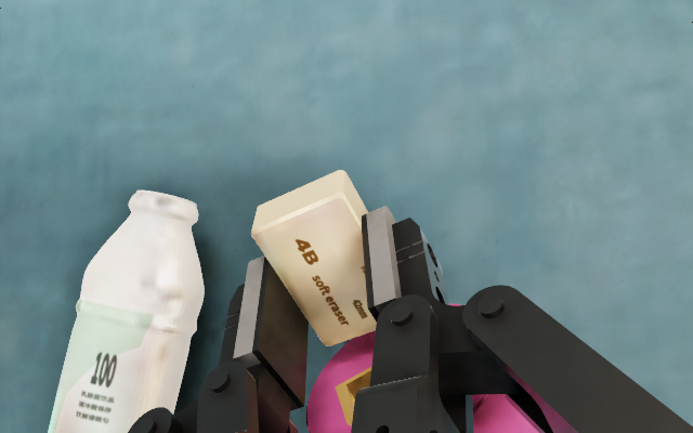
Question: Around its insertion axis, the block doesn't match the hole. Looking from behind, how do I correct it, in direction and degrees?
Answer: Counter-clockwise by 16°

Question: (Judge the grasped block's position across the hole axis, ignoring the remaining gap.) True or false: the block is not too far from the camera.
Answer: False

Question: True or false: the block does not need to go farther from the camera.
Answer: True

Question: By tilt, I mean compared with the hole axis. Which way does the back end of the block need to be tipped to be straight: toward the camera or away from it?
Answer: The back end needs to be tipped away from the camera.

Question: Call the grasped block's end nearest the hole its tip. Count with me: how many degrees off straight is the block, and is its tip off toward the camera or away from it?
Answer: 4 degrees, away from the camera.

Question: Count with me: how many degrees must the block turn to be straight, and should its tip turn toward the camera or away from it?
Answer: 4 degrees, toward the camera.

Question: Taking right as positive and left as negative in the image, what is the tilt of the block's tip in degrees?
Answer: 2°

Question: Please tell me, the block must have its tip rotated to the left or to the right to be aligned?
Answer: To the left.

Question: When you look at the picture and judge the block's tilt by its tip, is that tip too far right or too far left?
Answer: The tip is too far right.
